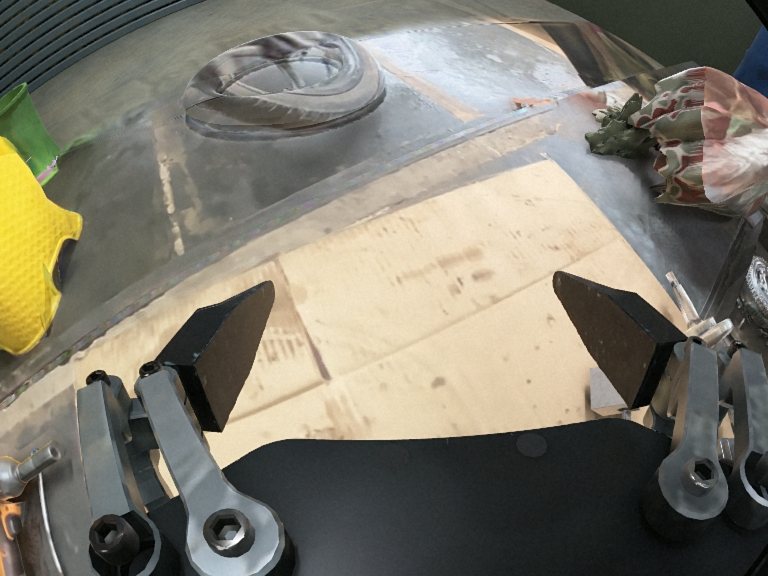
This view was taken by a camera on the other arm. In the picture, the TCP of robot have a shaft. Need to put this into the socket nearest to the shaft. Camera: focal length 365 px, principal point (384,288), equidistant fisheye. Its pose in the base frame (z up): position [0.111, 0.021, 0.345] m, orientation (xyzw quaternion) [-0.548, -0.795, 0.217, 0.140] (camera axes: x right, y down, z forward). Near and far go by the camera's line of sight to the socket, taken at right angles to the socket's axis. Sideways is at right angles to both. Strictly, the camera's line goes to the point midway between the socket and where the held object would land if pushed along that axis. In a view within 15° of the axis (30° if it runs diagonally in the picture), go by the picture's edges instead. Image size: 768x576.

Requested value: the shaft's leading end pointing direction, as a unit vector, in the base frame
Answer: [-0.98, -0.19, -0.02]

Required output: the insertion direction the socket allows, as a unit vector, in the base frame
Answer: [-0.98, -0.20, 0.00]

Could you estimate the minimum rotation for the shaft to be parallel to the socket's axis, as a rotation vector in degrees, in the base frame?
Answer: [0, 1, 1]
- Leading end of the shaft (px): (626,411)
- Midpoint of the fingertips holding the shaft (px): (616,536)
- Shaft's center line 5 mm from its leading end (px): (626,416)
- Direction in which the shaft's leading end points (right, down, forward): [0.18, -0.85, 0.50]
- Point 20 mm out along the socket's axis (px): (625,429)
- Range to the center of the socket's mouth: 38.6 cm
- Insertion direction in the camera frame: [0.17, -0.86, 0.49]
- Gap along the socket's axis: 1.6 mm
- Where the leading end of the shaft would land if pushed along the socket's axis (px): (626,409)
